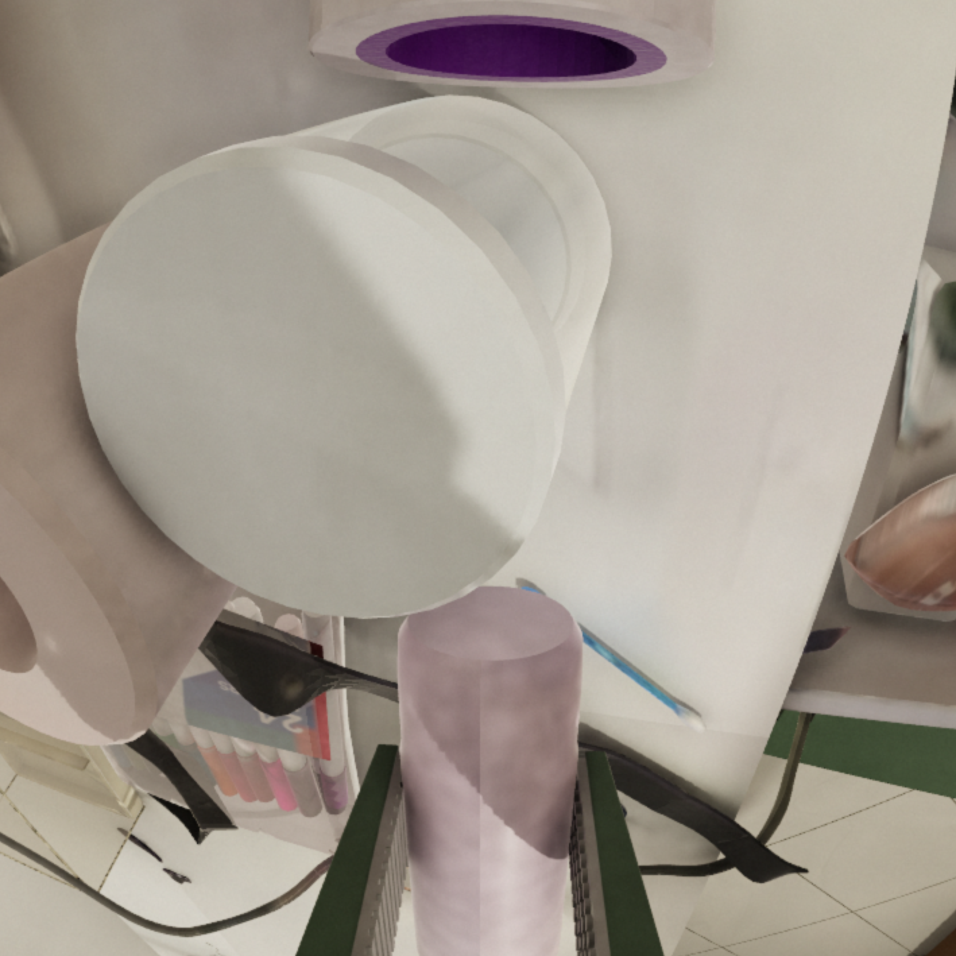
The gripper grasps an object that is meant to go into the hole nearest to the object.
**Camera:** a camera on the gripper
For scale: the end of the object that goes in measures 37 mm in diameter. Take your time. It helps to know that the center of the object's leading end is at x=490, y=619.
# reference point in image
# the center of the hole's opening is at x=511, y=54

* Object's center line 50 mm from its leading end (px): x=488, y=815
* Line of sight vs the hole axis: 77°
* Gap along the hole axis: 101 mm
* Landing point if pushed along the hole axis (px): x=505, y=59
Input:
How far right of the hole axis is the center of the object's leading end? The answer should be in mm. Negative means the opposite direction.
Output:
-1
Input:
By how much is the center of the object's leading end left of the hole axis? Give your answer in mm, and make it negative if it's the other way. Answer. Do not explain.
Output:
1
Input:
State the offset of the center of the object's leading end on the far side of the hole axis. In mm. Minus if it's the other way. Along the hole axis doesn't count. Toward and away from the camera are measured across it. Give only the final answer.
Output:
4
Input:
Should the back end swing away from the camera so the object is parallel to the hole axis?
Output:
Yes
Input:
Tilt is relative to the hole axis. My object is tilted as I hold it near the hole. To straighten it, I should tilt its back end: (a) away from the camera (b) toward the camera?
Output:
a
